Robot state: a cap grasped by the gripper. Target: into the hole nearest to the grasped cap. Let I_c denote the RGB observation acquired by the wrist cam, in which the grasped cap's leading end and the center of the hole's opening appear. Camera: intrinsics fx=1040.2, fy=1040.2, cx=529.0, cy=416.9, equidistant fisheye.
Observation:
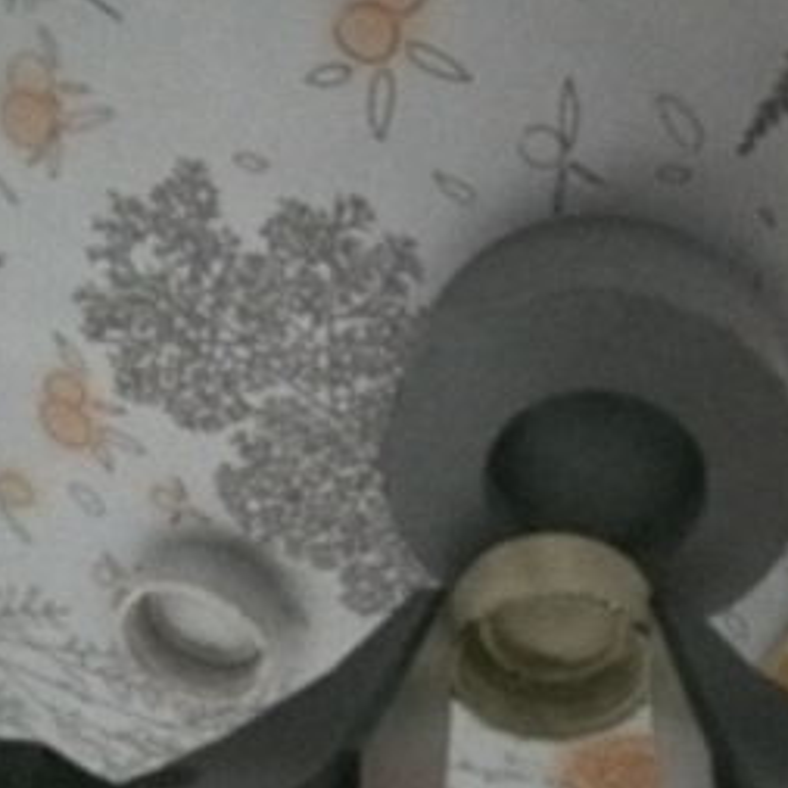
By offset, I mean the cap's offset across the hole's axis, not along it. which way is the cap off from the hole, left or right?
left
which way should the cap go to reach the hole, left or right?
right
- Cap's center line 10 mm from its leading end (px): [552, 657]
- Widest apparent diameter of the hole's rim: 226 px
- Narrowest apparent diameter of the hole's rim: 186 px
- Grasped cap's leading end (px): [553, 612]
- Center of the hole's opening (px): [594, 488]
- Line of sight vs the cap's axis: 41 degrees
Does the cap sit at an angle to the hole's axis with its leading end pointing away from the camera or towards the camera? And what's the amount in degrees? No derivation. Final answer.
0 degrees
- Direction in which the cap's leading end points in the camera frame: [0.03, -0.51, 0.86]
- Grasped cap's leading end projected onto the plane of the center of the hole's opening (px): [555, 588]
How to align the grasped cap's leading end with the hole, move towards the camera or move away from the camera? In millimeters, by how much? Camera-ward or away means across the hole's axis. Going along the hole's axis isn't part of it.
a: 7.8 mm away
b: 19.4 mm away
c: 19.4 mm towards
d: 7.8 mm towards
c
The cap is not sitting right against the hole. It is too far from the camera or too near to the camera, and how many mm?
Too far from the camera, by 19.4 mm.
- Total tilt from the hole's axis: 3 degrees
